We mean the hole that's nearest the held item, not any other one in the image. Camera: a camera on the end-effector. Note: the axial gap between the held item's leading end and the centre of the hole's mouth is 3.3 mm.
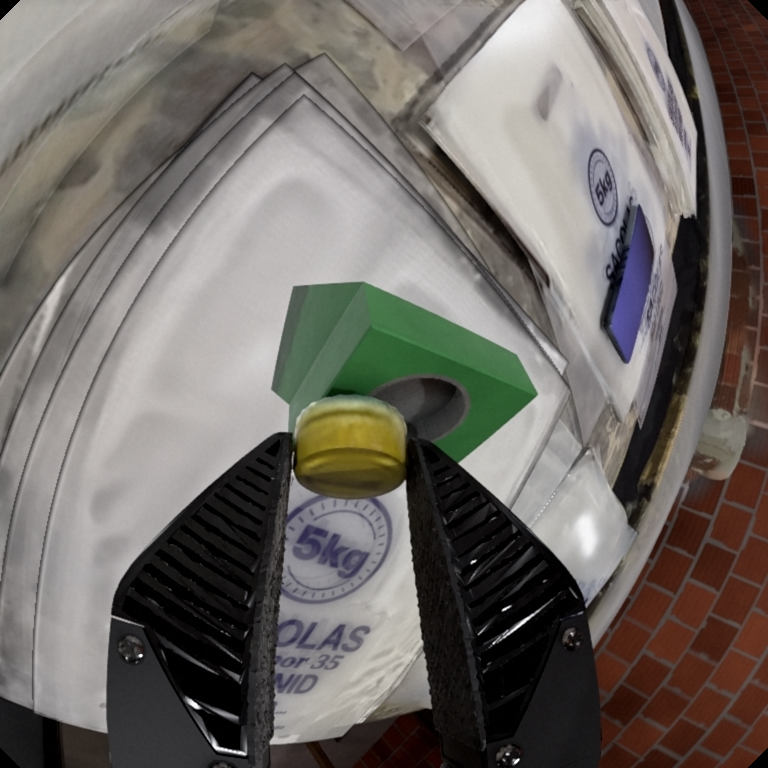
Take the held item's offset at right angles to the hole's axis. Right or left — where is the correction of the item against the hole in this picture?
Right
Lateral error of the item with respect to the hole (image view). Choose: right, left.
Left
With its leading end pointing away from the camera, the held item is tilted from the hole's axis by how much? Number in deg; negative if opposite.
-1
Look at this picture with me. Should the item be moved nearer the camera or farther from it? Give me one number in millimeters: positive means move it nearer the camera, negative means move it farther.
-3 mm
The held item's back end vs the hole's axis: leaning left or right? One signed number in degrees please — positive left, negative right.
5
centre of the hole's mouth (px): (413, 415)
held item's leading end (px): (350, 430)
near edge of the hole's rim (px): (411, 378)
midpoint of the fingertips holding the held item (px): (350, 441)
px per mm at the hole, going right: 3.7
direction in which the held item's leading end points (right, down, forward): [-0.05, -0.74, 0.67]
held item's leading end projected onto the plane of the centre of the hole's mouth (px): (349, 420)
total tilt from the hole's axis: 5°
